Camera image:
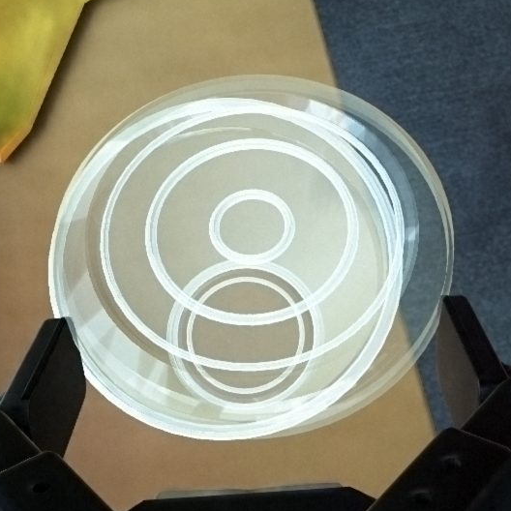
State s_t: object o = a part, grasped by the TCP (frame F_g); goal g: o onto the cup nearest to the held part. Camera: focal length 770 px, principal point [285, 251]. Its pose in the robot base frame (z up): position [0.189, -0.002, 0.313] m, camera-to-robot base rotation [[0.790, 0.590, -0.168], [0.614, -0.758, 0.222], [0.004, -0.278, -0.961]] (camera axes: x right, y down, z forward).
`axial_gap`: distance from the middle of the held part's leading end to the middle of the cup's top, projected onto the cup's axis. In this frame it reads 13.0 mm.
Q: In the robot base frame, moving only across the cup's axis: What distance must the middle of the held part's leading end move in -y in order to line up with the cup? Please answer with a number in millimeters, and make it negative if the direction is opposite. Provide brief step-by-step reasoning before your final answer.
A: Move right ≈ -7.7 mm, along [0.65, 0.76, 0.00]
Move away from the camera ≈ 1.8 mm, along [-0.76, 0.65, 0.00]
y: -7.7 × 0.76 + 1.8 × 0.65 = -4.7 mm
Answer: 4.7
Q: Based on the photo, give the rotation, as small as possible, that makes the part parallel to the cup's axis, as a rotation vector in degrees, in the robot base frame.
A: [9, 9, 0]
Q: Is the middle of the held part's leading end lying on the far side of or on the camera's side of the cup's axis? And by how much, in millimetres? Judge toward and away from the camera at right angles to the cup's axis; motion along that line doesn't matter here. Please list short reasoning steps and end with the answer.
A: Leading end at [254, 242], cup at [225, 256]
Gap along the axis ≈ 13.0 mm
Pushed straight on, it lands at [255, 257]
Its miss has a component of 6.6 px towards the camera
Scale that way ≈ 3.67 px/mm
Offset = 6.6 / 3.67 = 1.8 mm
Answer: 1.8 mm to the camera's side
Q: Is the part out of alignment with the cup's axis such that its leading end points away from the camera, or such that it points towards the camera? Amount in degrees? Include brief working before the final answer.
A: If it were straight, the part would be seen about 17° from end-on
It's seen about 29° from end-on
Its back end leans 29 - 17 = 12° away from the camera, so its leading end points towards the camera
Answer: 12° towards
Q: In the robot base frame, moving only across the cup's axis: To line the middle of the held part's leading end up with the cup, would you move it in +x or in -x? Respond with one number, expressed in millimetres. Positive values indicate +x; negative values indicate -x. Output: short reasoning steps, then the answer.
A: Move right ≈ -7.7 mm, along [0.65, 0.76, 0.00]
Move away from the camera ≈ 1.8 mm, along [-0.76, 0.65, 0.00]
x: -7.7 × 0.65 + 1.8 × -0.76 = -6.4 mm
Answer: -6.4
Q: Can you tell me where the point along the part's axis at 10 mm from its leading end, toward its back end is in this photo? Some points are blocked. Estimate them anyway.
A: [251, 222]
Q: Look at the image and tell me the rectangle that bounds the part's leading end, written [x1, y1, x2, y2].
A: [56, 89, 453, 438]
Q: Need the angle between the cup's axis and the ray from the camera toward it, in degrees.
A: 16
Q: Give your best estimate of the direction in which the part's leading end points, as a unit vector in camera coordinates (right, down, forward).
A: [0.03, 0.47, 0.88]
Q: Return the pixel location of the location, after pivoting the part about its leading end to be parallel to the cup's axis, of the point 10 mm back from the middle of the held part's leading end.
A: [252, 230]
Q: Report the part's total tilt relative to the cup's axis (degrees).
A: 12
